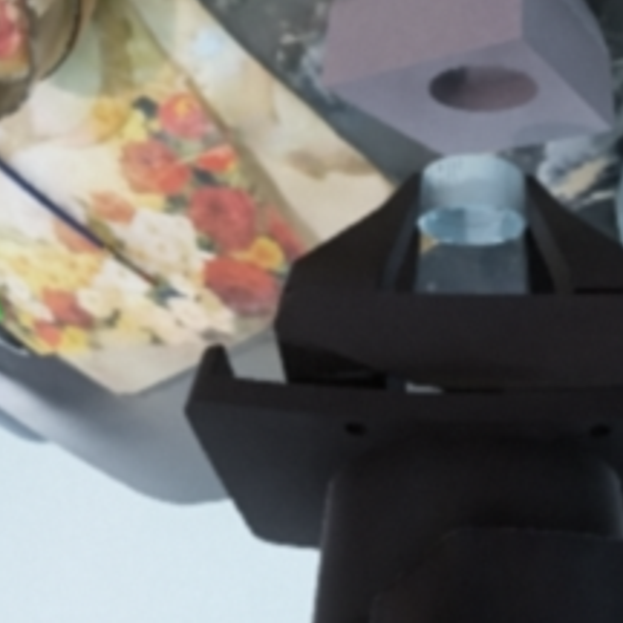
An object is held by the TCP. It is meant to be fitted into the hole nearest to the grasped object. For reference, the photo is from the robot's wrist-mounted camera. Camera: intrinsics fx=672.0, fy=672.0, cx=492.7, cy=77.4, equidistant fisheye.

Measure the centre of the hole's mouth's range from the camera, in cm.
20.5 cm
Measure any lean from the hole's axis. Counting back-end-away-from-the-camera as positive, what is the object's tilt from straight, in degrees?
-9 degrees
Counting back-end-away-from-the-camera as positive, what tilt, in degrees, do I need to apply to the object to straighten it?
9 degrees
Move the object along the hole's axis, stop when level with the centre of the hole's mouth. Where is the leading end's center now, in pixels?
(473, 98)
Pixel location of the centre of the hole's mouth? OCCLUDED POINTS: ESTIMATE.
(483, 90)
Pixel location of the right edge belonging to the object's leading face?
(522, 176)
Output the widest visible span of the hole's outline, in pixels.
110
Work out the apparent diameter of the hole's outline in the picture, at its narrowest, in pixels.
46
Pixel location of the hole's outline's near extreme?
(483, 65)
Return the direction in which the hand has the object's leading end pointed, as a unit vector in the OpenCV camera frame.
[-0.01, -0.83, 0.56]
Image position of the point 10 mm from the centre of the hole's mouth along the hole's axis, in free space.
(482, 121)
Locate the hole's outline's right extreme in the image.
(538, 91)
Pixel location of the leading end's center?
(472, 176)
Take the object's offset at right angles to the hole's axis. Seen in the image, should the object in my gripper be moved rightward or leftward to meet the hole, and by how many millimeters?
Rightward, 2.8 mm
